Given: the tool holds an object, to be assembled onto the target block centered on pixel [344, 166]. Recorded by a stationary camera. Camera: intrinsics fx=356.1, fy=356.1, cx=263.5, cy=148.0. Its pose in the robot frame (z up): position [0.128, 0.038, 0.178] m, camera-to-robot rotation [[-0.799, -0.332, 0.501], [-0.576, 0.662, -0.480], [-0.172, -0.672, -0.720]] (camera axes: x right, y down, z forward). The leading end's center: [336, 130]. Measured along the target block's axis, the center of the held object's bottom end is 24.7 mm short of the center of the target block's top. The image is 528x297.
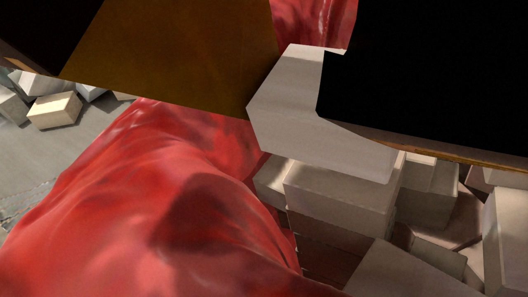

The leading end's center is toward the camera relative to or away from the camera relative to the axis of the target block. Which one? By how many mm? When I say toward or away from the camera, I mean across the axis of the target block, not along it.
Toward, 7 mm
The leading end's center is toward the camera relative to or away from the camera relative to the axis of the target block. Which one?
Toward
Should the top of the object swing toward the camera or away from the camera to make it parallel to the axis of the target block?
Away
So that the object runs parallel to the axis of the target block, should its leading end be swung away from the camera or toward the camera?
Toward
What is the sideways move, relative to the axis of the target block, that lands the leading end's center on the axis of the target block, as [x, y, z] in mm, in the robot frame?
[1.7, -7.4, 0.0]
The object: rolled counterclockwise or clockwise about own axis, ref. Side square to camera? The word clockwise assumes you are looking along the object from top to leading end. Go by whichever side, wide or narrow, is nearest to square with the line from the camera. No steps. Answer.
Clockwise
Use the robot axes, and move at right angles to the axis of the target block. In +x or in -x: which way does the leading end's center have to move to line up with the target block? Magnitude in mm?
+x, 2 mm
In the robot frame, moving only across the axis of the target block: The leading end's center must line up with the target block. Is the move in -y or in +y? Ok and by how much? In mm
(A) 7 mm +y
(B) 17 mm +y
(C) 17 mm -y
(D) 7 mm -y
D
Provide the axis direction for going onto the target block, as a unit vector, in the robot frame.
[0.00, 0.00, -1.00]
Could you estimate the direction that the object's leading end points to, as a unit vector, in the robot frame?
[0.00, -0.08, -1.00]
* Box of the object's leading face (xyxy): [259, 88, 414, 186]
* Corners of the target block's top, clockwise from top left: [310, 128], [408, 150], [386, 214], [280, 181]
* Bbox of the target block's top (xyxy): [280, 128, 408, 214]
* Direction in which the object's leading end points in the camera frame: [0.22, 0.62, 0.75]
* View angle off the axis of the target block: 39 degrees
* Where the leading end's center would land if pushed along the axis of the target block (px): [338, 183]
